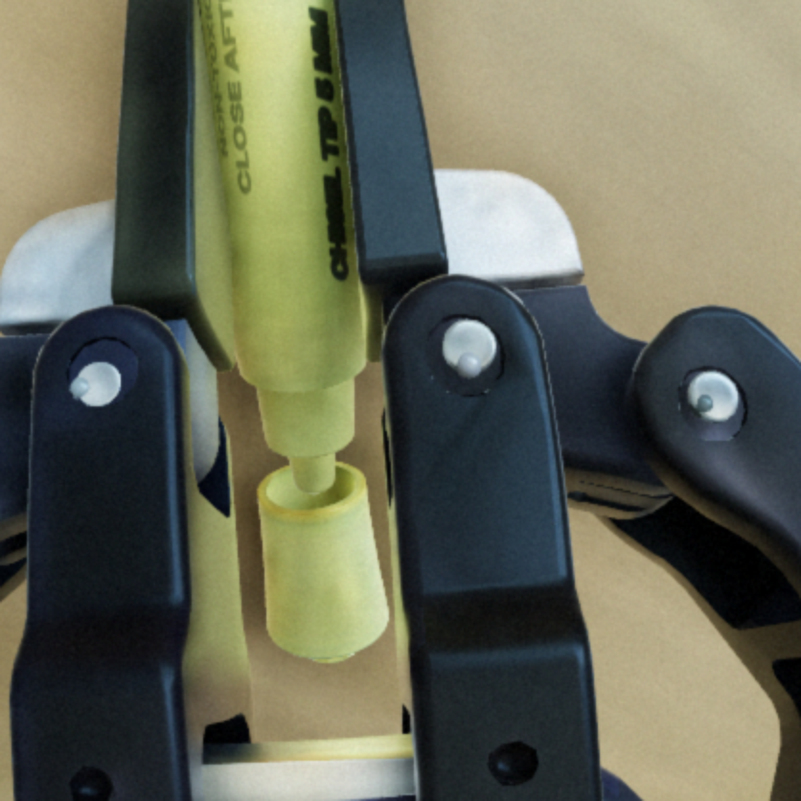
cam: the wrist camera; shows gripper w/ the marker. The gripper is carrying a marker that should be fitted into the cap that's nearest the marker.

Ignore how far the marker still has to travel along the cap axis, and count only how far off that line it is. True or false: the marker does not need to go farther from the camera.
False
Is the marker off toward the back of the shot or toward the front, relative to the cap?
Toward the front
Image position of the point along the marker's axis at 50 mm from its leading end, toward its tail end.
(279, 111)
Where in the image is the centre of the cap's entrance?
(311, 486)
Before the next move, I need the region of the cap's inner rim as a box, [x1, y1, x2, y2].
[267, 464, 355, 509]
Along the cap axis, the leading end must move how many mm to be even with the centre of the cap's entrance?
2.6 mm
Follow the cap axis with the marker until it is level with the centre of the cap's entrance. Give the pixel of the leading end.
(317, 511)
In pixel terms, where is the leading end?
(315, 495)
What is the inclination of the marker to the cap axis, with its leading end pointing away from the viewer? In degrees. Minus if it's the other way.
3
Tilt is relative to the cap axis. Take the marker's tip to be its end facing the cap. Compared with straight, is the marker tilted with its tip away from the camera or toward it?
It's tilted with its tip away from the camera.
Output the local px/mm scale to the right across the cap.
7.2
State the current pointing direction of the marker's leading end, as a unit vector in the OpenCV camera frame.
[0.09, 0.95, 0.31]
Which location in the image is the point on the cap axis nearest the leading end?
(309, 470)
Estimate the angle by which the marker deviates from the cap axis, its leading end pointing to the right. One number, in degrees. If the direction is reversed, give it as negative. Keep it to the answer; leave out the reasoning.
-1
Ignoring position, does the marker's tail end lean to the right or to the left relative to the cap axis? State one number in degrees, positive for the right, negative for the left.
1
